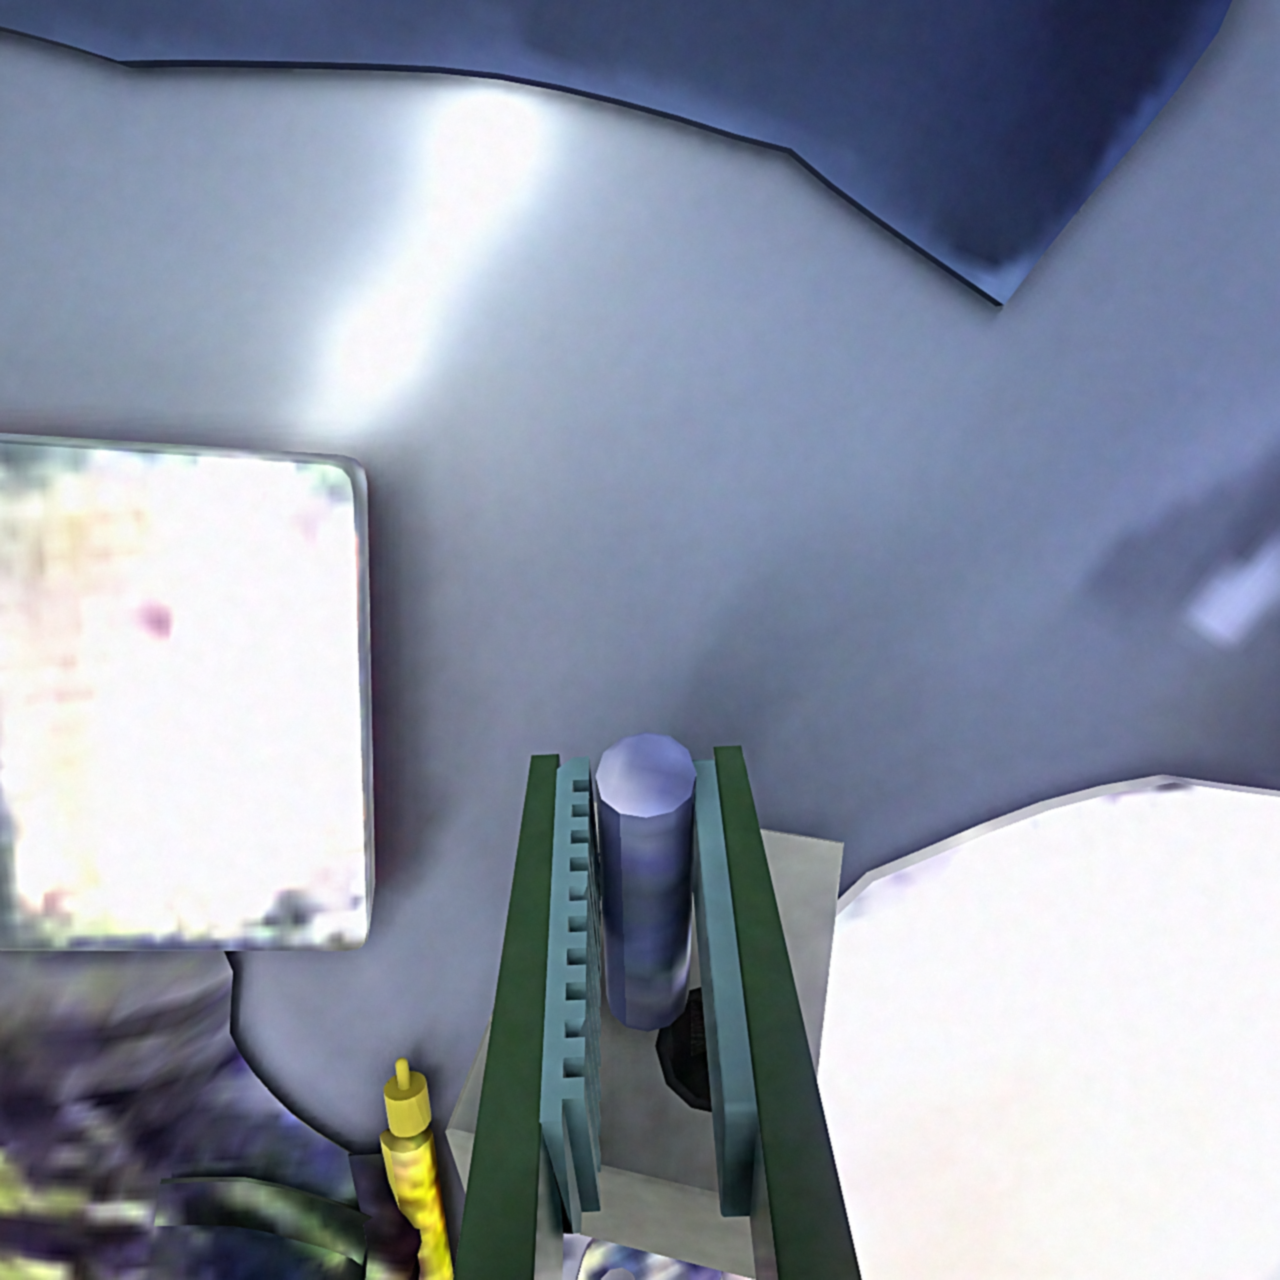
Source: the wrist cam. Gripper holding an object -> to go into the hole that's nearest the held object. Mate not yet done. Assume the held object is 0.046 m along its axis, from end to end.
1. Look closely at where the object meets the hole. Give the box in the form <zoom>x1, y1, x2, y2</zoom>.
<zoom>490, 720, 920, 1150</zoom>
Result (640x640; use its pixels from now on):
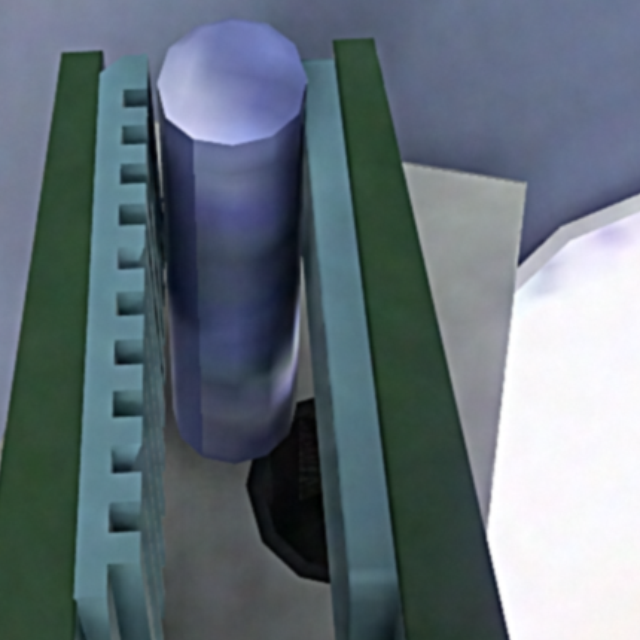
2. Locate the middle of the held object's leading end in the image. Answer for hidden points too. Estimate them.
(234, 412)
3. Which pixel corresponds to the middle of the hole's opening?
(342, 484)
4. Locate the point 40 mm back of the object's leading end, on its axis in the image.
(229, 120)
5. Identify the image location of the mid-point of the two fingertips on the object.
(222, 146)
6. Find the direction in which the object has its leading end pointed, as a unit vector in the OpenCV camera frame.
[0.02, 0.81, 0.58]
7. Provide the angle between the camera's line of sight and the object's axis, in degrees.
35.1°
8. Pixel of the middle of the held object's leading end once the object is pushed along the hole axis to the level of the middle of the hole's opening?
(238, 487)
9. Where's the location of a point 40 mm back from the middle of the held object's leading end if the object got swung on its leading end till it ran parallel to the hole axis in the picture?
(221, 142)
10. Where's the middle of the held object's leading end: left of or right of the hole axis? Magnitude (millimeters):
left, 10.9 mm
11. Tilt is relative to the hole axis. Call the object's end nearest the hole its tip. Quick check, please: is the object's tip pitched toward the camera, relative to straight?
Yes
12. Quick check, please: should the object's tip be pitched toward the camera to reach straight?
No
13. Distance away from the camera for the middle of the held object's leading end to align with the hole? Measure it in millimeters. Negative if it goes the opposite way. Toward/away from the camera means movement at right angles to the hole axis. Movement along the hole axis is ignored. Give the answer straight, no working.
0.5
